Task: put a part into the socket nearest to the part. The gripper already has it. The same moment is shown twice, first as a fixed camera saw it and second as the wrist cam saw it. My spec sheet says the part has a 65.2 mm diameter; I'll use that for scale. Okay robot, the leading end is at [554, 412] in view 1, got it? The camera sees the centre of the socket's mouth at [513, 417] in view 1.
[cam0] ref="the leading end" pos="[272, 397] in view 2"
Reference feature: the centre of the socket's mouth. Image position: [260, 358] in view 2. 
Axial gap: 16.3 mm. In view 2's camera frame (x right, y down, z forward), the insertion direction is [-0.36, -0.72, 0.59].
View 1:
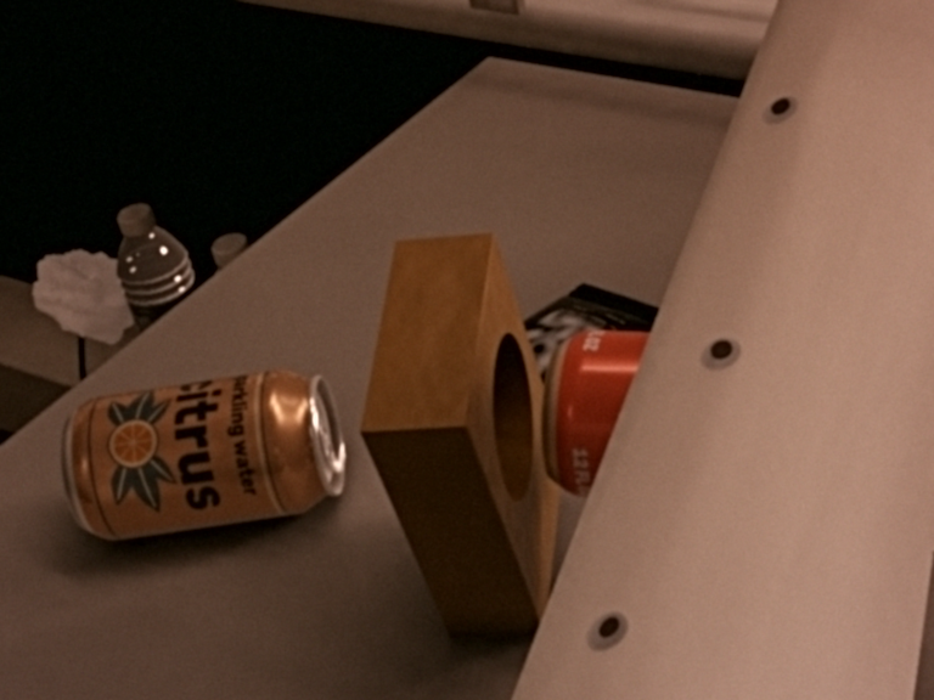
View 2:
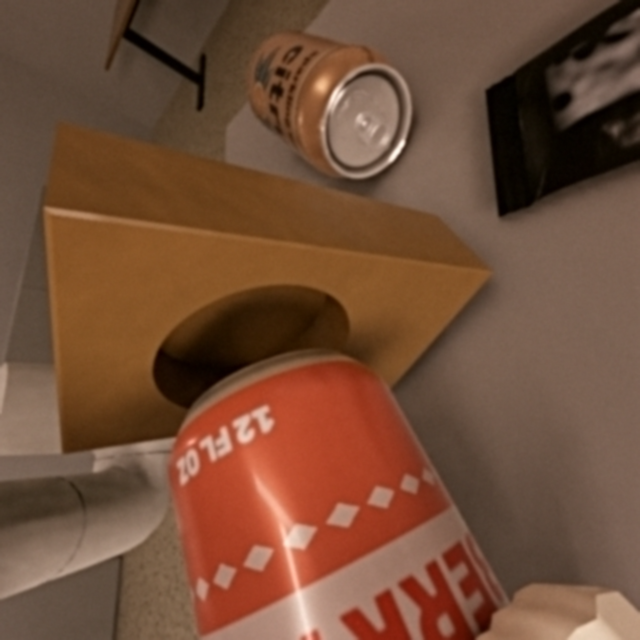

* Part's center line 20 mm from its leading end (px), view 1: [605, 414]
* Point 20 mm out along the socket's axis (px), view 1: [563, 414]
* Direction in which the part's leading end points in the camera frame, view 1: [-0.97, -0.05, 0.24]
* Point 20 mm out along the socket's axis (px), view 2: [277, 409]
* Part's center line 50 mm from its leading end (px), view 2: [341, 579]
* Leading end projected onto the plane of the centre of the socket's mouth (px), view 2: [258, 356]
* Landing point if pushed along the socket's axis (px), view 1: [513, 414]
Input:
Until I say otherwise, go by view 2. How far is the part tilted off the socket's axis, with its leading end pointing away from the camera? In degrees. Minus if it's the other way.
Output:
-6
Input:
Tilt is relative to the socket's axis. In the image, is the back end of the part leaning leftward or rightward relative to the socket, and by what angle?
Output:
Rightward, 2°
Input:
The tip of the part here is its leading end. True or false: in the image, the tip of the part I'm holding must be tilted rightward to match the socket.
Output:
True
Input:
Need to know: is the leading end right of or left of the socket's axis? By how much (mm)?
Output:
0 mm
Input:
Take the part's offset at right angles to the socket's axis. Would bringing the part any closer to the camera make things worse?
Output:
Yes
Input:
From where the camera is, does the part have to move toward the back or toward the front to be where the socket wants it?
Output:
back
